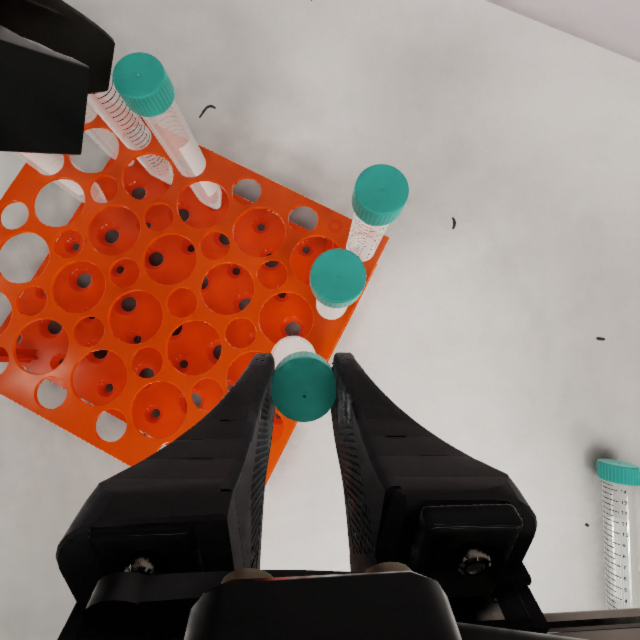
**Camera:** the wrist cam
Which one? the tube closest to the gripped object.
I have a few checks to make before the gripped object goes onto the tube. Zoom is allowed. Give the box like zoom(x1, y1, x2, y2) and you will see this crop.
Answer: zoom(230, 290, 380, 440)
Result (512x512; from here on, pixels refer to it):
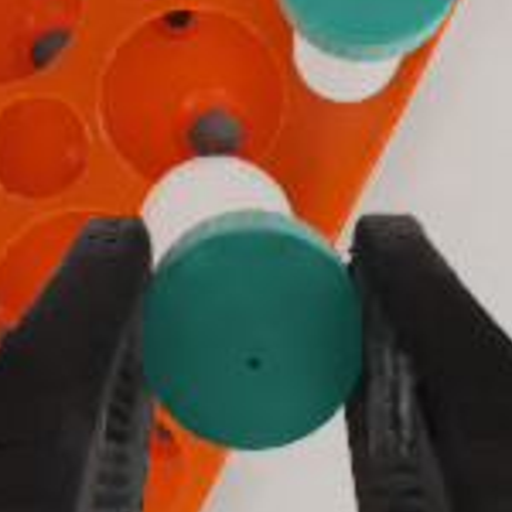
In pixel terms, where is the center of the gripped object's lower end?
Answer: [251, 314]
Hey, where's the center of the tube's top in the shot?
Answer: [215, 234]
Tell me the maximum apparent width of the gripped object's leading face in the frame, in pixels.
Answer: 215 px
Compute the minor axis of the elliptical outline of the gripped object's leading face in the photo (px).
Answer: 209 px
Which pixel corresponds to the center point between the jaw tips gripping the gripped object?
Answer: [250, 285]
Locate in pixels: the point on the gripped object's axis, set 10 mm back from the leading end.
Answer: [253, 340]
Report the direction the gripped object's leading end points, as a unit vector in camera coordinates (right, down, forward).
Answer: [-0.07, -0.06, 1.00]
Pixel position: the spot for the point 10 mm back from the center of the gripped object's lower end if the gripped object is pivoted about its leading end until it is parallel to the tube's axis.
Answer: [246, 318]
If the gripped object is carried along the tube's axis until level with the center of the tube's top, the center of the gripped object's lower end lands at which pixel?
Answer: [253, 312]
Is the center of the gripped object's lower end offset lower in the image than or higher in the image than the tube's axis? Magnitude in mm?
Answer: lower, 8 mm
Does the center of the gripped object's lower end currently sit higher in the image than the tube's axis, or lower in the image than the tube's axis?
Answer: lower
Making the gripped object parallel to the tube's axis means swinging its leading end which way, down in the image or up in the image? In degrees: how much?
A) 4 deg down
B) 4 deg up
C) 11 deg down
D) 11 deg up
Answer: C
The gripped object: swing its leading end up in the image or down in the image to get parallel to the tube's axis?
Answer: down
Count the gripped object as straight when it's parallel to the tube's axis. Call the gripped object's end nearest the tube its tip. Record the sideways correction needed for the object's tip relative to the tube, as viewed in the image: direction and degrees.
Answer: Right, 4°
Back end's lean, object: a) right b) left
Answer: a
